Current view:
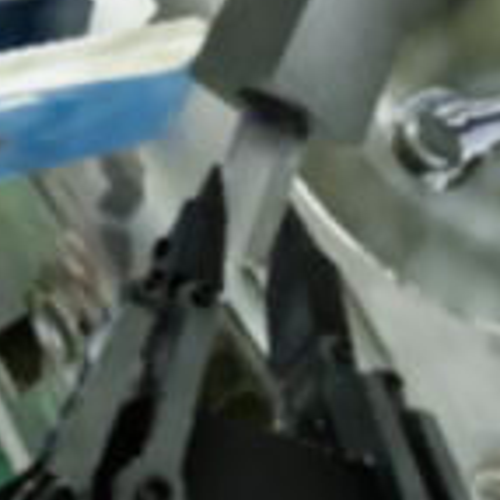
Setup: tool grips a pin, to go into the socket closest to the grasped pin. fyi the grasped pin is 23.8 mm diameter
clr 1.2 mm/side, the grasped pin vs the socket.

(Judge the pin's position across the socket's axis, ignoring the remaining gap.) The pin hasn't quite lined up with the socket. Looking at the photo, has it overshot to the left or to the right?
It has overshot to the right.

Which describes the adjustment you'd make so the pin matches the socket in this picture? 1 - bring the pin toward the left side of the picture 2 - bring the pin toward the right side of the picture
1

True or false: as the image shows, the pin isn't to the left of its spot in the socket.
True

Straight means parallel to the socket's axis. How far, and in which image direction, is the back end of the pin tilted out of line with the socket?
4° to the right
